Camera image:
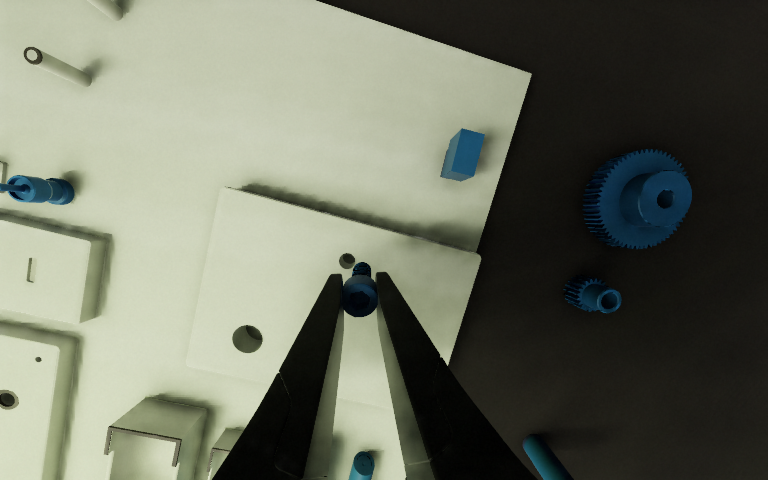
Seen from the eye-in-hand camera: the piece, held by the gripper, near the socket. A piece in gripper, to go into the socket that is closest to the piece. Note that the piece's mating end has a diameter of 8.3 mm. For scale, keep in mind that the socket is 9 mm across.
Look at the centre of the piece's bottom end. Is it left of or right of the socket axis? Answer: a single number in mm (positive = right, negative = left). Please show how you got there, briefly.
Leading end at (362, 270), socket at (347, 261)
Gap along the axis ≈ 23.5 mm
Pushed straight in, it lands at (364, 260)
Its miss has a component of 16.9 px right
Scale that way ≈ 1.78 px/mm
Offset = 16.9 / 1.78 = 9.5 mm
So: 9.5
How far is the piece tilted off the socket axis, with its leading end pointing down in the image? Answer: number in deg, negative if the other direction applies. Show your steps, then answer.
Leading end at (362, 270)
20 mm back along its center line: (360, 289)
If it were straight, that would be at (359, 282)
The difference has a component of 7.2 px down in the image
At about 2.6 px/mm, that's 7.2 / 2.6 = 2.8 mm
Its tail end leans asin(2.8 / 20) = 8° that way, so its leading end points up in the image
So: -8
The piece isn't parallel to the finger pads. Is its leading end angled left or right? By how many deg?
4° right
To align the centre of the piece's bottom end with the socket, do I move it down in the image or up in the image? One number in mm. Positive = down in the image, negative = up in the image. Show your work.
Leading end at (362, 270), socket at (347, 261)
Gap along the axis ≈ 23.5 mm
Pushed straight in, it lands at (364, 260)
Its miss has a component of 1.0 px up in the image
Scale that way ≈ 1.74 px/mm
Offset = 1.0 / 1.74 = 0.6 mm
So: 0.6
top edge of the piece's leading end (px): (362, 261)
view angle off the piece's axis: 22°
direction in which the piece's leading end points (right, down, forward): [-0.06, -0.24, 0.97]
